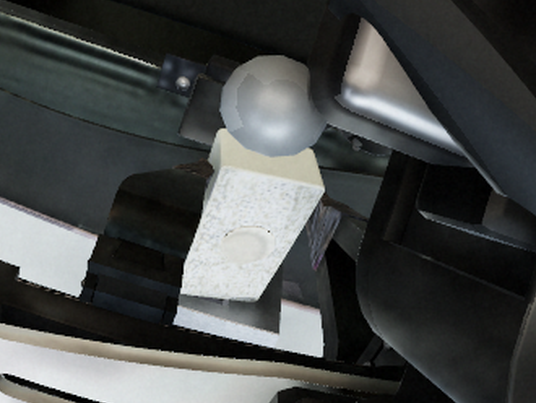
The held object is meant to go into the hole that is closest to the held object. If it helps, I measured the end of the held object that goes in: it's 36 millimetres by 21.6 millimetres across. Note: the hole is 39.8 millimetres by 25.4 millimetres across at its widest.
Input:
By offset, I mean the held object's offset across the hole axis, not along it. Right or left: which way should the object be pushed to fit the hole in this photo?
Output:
It should be pushed to the left.
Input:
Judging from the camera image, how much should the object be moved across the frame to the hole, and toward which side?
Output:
11.7 mm toward the left
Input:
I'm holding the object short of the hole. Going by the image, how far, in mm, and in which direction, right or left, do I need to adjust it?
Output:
11.7 mm, left
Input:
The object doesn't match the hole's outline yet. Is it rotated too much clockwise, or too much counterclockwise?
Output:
It's rotated too much counterclockwise.
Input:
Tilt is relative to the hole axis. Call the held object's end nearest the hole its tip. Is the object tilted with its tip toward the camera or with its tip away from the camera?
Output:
It's tilted 12° with its tip away from the camera.
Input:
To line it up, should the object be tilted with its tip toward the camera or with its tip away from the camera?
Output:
Tilt it 12° with its tip toward the camera.
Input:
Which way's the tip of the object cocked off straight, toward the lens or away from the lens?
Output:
Away
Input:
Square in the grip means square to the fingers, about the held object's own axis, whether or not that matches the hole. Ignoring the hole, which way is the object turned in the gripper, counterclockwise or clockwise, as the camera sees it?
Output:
It's turned counterclockwise in the gripper.
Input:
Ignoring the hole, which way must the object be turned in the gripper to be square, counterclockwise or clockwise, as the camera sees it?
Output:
It must be turned clockwise in the gripper.
